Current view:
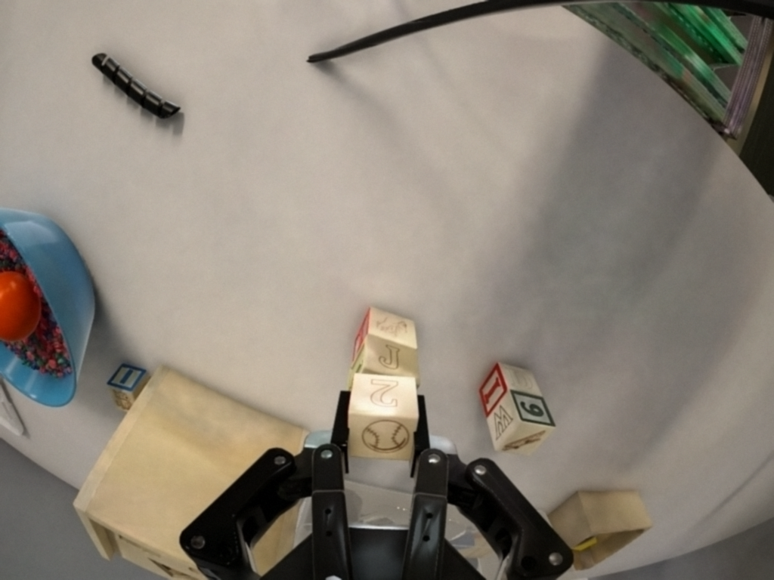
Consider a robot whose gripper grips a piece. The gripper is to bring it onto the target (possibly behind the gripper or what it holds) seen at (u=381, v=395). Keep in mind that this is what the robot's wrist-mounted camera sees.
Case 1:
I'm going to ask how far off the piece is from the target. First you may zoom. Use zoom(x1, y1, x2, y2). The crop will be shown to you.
zoom(300, 330, 450, 480)
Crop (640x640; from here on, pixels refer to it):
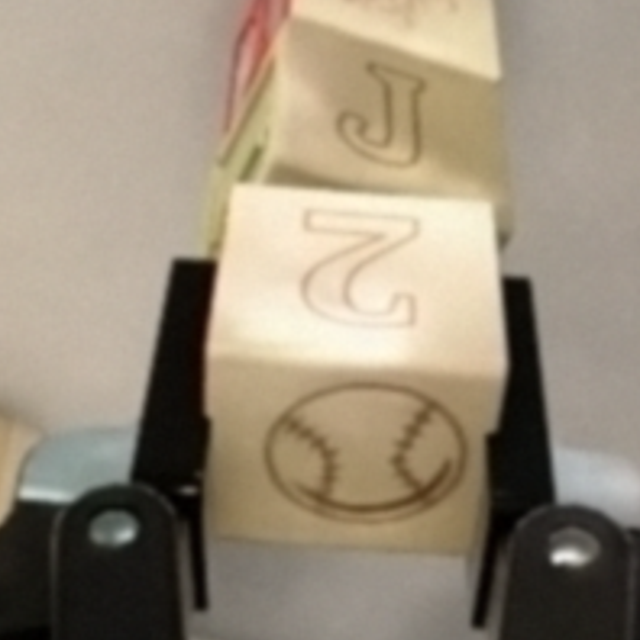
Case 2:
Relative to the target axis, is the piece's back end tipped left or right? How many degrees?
1° left
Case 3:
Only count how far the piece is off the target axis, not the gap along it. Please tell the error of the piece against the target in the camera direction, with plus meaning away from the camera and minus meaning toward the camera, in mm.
-2.2 mm
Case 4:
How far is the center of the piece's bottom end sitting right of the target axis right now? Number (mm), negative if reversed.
0.4
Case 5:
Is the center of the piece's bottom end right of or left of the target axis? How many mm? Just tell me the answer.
0.4 mm right
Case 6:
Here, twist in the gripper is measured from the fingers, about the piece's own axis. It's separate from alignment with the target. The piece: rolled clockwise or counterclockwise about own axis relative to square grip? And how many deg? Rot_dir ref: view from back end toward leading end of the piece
2° clockwise
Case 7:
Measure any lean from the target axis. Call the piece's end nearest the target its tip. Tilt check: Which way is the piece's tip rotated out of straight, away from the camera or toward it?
The tip is rotated 6° away from the camera.
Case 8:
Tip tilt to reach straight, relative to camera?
6° toward the camera.
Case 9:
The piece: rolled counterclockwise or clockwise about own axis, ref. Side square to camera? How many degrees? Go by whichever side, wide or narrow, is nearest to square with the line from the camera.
3° clockwise
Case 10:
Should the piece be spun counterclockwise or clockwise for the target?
Clockwise
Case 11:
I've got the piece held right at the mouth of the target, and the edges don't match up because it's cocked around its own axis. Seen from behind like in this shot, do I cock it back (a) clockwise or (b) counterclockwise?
a
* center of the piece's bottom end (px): (353, 287)
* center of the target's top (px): (349, 277)
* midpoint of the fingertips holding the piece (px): (349, 326)
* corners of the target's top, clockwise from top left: (273, 155), (518, 231), (416, 384), (189, 318)
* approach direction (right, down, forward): [0.00, -0.47, 0.88]
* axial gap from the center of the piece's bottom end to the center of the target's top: 3.9 mm
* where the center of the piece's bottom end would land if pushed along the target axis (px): (353, 265)
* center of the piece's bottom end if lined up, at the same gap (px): (349, 300)
